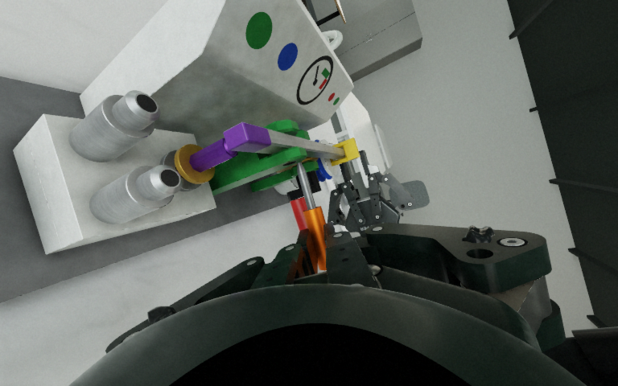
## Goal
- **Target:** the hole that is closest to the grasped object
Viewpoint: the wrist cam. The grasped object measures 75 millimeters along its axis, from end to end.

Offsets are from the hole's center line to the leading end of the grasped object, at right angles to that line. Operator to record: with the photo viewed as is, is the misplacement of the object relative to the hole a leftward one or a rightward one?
Rightward

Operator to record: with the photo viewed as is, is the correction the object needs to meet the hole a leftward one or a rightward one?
Leftward

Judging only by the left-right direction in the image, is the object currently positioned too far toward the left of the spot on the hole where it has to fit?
No
